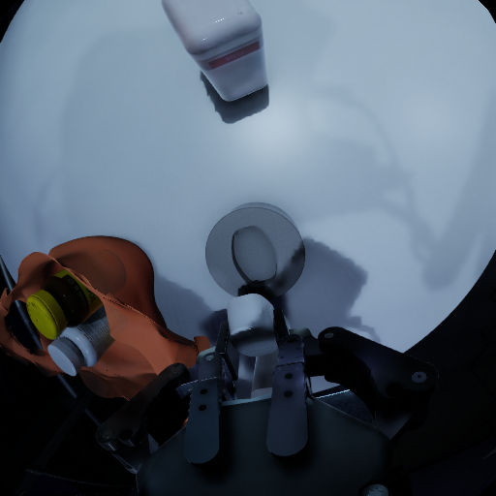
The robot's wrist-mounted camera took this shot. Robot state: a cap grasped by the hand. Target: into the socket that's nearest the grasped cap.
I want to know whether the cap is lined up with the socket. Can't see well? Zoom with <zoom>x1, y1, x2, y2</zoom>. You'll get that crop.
<zoom>160, 190, 350, 380</zoom>
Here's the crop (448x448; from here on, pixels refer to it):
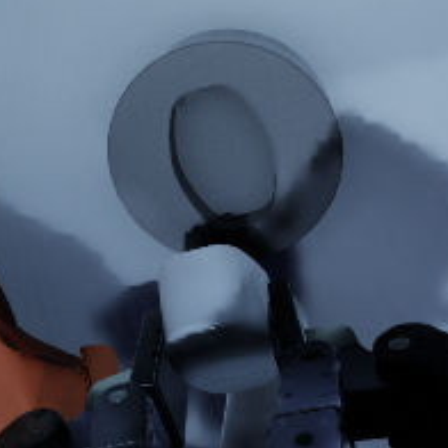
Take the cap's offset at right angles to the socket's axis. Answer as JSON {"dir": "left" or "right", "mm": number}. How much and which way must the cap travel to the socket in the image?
{"dir": "left", "mm": 5.9}
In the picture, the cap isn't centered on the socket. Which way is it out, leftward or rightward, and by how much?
Rightward, 5.9 mm
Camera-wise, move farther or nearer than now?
Nearer
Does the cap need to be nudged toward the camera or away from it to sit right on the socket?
Toward it
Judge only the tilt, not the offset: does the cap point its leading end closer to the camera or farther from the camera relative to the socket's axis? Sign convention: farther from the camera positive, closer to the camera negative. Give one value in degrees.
-22
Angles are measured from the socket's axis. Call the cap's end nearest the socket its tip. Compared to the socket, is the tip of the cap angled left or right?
Left.
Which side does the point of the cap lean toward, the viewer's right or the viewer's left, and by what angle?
The viewer's left, 17°
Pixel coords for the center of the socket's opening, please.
(222, 160)
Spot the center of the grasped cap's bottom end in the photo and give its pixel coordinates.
(216, 293)
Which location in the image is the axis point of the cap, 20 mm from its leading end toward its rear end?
(226, 356)
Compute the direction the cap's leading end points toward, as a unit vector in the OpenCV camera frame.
[-0.13, -0.67, 0.73]
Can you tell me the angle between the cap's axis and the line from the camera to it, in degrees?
59°
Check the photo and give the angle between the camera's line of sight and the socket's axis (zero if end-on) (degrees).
21°
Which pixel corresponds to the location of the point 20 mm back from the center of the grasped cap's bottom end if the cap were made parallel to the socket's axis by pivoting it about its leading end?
(208, 337)
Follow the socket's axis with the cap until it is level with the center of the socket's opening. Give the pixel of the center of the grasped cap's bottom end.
(226, 236)
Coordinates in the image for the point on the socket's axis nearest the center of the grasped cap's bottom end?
(211, 206)
